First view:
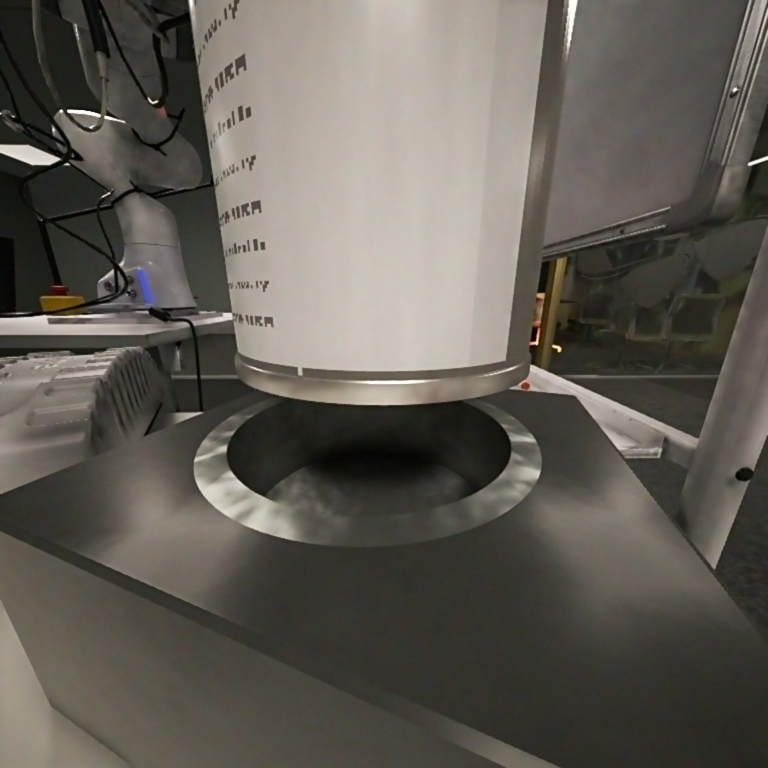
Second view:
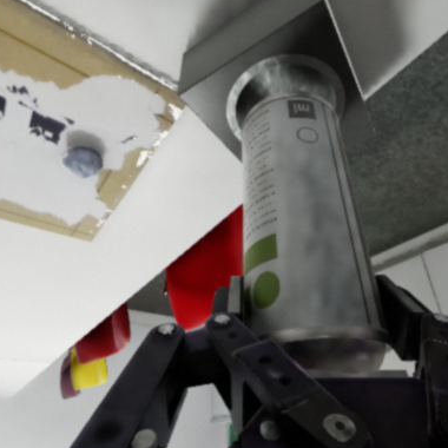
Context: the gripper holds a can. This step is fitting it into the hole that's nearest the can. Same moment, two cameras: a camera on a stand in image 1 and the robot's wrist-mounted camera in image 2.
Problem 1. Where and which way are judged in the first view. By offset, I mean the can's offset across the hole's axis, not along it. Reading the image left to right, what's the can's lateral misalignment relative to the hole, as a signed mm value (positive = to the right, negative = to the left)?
+3.0 mm
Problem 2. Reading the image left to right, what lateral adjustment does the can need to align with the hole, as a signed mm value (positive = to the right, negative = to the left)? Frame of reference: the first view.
-3.0 mm
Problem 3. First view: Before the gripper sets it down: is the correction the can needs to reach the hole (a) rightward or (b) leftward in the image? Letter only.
b
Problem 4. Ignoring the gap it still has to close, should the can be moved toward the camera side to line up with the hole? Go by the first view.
No
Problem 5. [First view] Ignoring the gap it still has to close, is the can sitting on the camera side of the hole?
Yes
